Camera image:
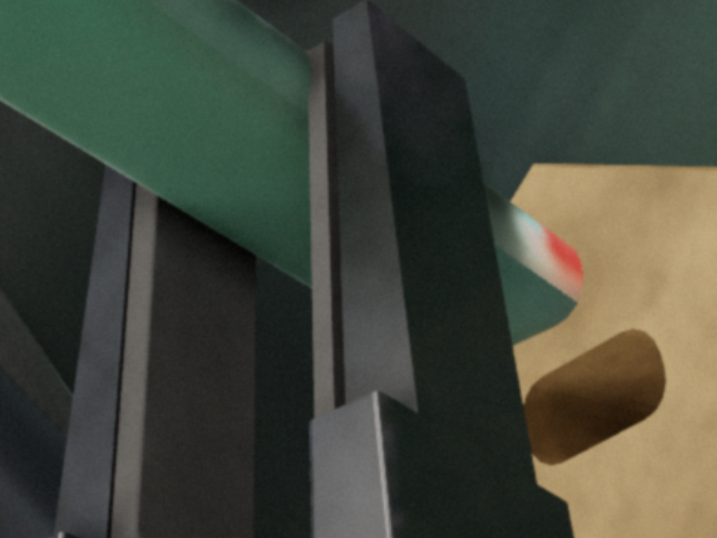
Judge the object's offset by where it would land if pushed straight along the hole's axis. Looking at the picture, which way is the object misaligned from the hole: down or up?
Up
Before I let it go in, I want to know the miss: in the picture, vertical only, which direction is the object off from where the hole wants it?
Up
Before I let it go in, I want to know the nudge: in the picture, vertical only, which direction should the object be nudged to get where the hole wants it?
Down
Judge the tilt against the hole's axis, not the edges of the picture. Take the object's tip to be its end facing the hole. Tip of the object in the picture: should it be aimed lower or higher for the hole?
higher
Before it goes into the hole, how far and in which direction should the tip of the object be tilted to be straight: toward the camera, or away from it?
2.9° toward the camera
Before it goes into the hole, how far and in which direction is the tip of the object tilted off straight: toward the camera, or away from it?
2.9° away from the camera
